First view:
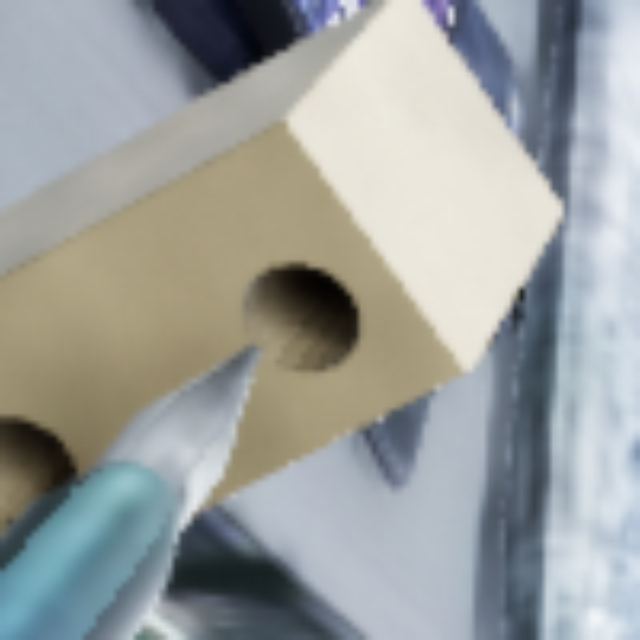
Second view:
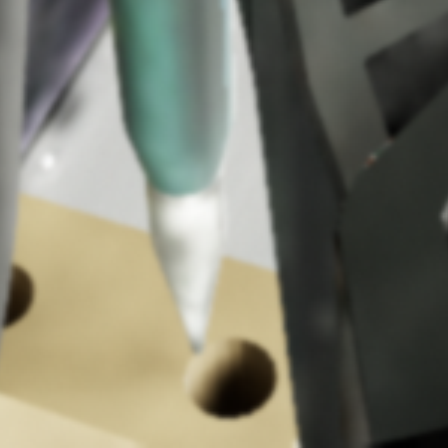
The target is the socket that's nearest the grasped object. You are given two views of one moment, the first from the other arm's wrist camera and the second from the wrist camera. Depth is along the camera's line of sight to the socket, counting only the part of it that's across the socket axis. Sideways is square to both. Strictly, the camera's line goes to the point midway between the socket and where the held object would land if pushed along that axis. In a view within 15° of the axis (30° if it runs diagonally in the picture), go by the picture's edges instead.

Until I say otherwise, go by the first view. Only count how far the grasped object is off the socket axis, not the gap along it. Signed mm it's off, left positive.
1.3 mm
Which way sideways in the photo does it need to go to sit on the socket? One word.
right
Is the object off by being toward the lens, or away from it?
Away from the lens, 3.0 mm.
